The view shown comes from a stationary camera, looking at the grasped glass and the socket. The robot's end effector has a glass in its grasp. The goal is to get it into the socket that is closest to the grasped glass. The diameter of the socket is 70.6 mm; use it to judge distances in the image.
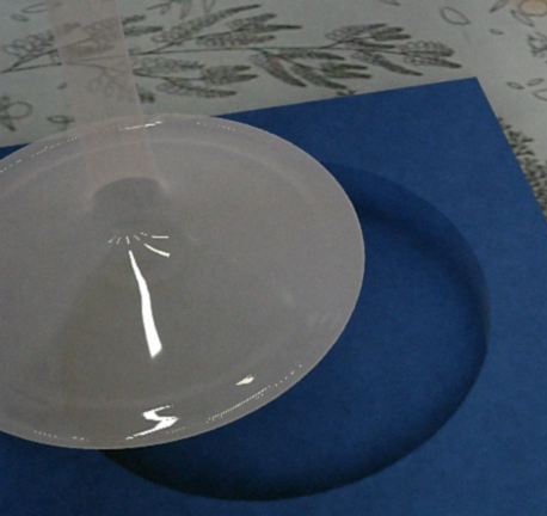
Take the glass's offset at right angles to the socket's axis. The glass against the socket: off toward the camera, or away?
away
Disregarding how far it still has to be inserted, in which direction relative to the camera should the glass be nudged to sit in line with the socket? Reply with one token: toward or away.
toward
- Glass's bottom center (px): (144, 265)
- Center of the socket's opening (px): (273, 306)
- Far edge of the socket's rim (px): (240, 162)
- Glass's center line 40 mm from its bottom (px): (95, 60)
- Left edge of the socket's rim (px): (46, 349)
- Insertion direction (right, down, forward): [-0.05, 0.67, 0.74]
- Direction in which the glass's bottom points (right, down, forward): [-0.05, 0.68, 0.73]
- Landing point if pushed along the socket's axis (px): (150, 290)
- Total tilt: 0 degrees
